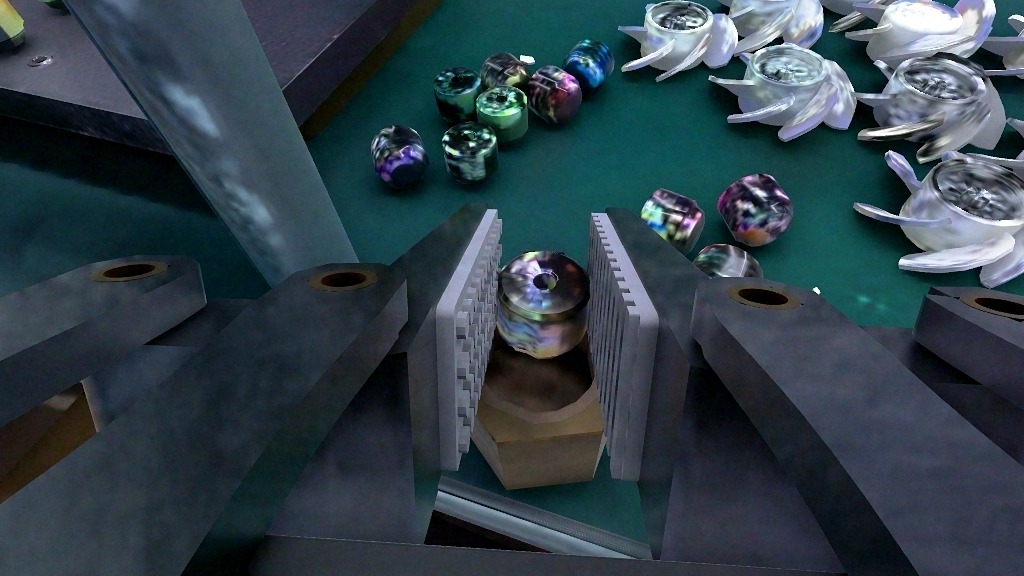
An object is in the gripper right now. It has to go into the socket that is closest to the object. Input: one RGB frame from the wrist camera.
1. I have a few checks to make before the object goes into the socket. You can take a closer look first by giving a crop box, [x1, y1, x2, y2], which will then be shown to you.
[390, 230, 610, 450]
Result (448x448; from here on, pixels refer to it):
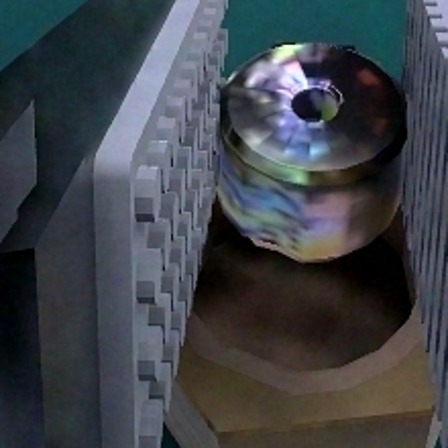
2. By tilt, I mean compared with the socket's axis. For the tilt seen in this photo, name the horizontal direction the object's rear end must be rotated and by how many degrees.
Left, 3.8°
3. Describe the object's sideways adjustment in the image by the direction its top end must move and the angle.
Left, 3.8°
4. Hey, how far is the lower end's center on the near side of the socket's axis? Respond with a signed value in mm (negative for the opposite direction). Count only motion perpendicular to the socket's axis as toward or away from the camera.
-5.1
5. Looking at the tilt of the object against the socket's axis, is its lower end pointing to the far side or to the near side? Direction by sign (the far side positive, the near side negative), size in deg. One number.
-6.3
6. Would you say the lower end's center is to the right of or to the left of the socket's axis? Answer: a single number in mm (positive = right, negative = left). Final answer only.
+0.5
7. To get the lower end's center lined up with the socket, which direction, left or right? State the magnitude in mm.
0.5 mm left
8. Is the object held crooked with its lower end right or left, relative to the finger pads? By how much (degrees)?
1.4° left
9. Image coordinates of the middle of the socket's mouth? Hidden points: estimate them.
(302, 258)
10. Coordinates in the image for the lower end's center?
(305, 212)
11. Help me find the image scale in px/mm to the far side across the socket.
8.4
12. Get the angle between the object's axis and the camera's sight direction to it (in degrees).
38.0
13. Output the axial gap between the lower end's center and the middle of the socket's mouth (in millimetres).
0.9
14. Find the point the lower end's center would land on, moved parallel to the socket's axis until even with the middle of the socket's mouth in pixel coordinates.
(305, 216)
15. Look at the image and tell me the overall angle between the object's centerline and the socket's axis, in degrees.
7.4
